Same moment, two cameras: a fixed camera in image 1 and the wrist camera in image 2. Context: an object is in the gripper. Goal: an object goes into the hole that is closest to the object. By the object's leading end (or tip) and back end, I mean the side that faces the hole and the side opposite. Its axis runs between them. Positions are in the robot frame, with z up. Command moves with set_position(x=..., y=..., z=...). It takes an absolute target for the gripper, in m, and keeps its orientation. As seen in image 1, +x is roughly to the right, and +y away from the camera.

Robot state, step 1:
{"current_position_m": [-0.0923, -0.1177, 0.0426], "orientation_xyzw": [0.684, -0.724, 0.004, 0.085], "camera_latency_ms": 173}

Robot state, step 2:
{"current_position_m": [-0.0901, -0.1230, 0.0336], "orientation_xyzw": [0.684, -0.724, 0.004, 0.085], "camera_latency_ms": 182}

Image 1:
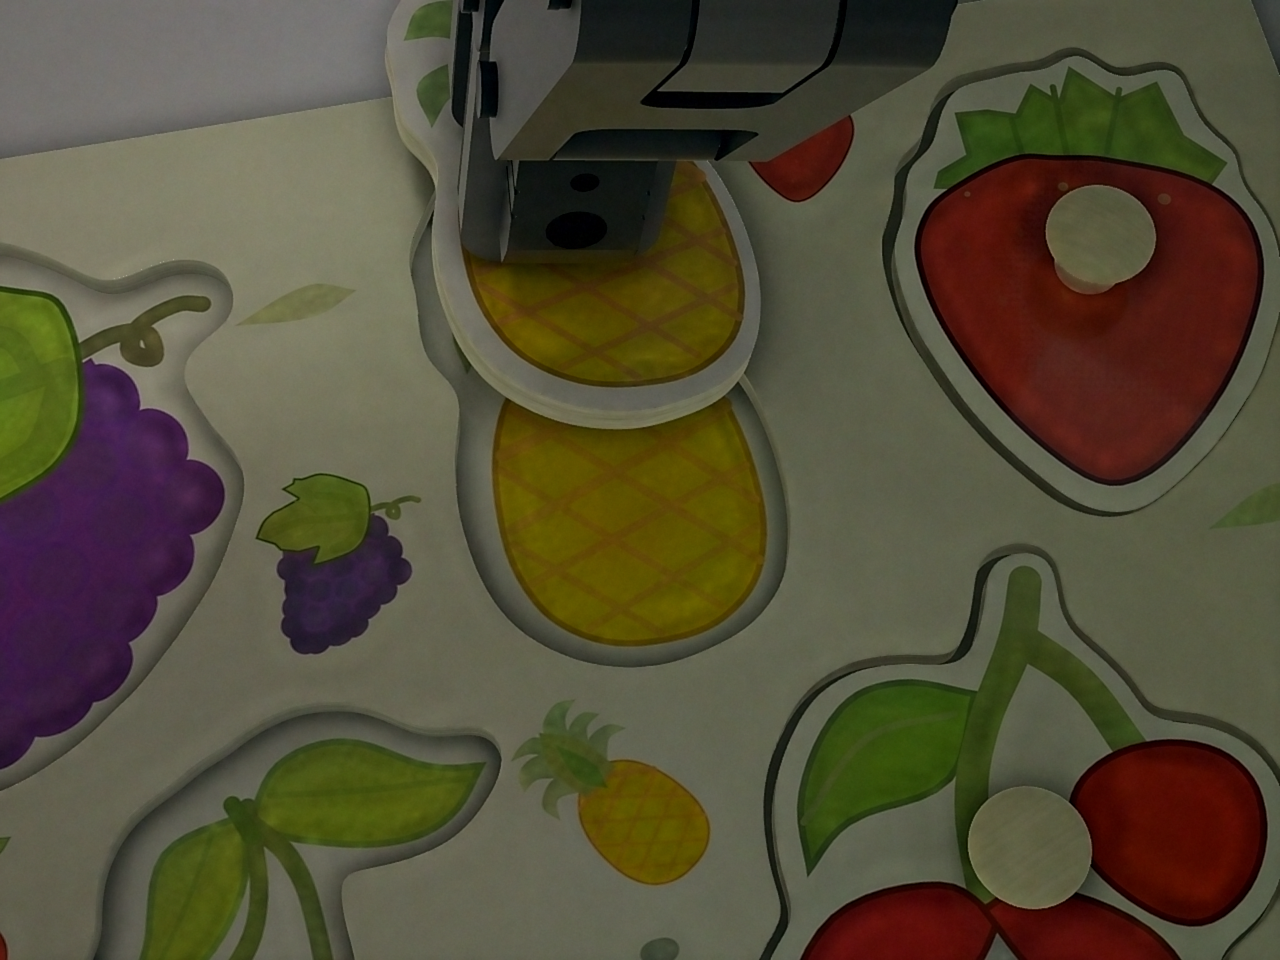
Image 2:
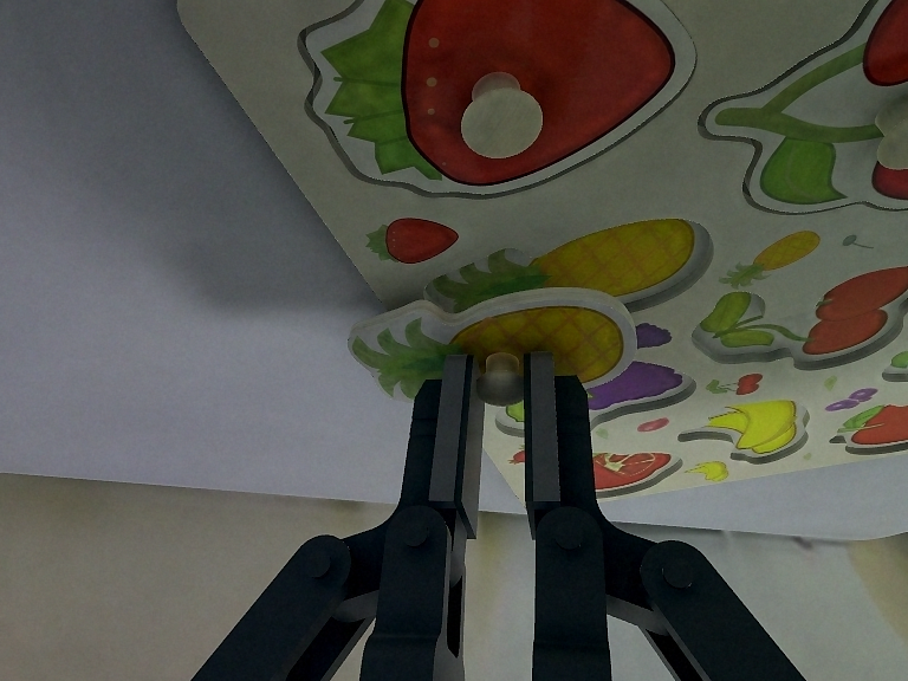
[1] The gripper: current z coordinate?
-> 0.0336
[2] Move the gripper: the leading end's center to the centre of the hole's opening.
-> set_position(x=-0.0903, y=-0.1437, z=0.0209)
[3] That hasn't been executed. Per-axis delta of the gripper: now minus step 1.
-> [0.0022, -0.0053, -0.0090]
